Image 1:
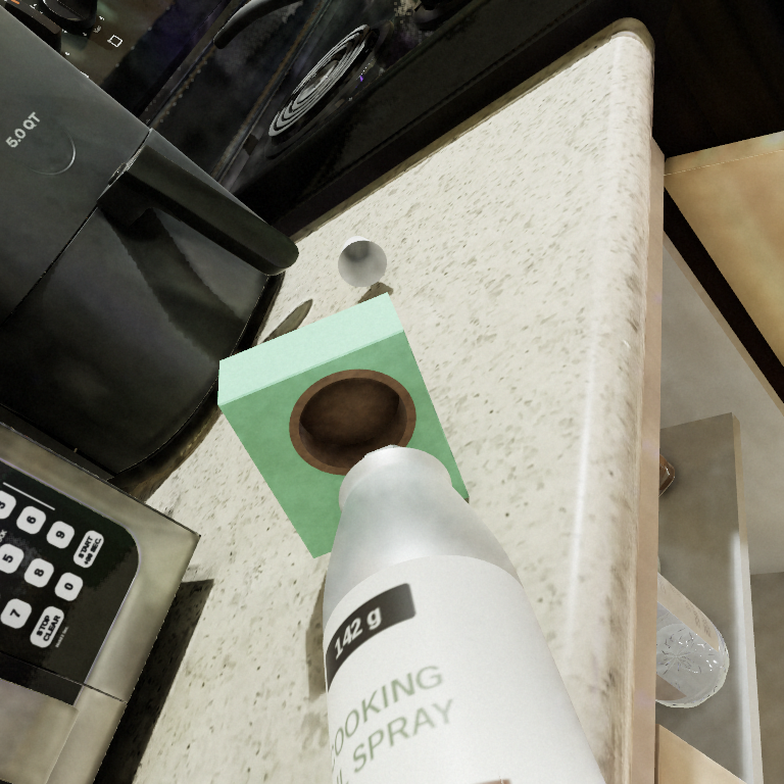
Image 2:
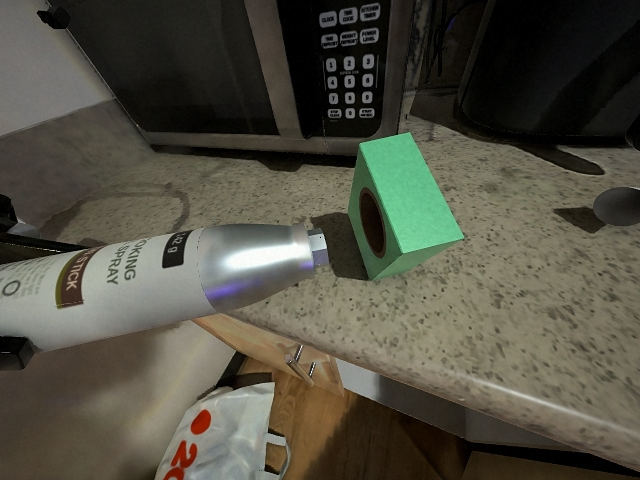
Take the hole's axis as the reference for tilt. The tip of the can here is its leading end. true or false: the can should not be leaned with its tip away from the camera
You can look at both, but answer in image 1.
true

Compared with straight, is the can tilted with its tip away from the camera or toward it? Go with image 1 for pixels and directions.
It's tilted with its tip away from the camera.

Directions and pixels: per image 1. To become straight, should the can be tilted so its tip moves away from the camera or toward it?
It should be tilted so its tip moves toward the camera.

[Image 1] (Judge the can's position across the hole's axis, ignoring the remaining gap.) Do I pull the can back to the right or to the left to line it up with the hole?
left

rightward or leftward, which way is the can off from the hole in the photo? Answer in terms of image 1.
rightward

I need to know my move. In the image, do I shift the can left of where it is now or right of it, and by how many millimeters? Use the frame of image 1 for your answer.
Left of it, 7.9 mm

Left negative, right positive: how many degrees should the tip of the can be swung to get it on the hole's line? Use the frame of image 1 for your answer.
-1.8°

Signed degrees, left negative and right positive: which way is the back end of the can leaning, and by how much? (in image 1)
-1.8°

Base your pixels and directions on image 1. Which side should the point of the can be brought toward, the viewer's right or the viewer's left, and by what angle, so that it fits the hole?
The viewer's left, 1.8°
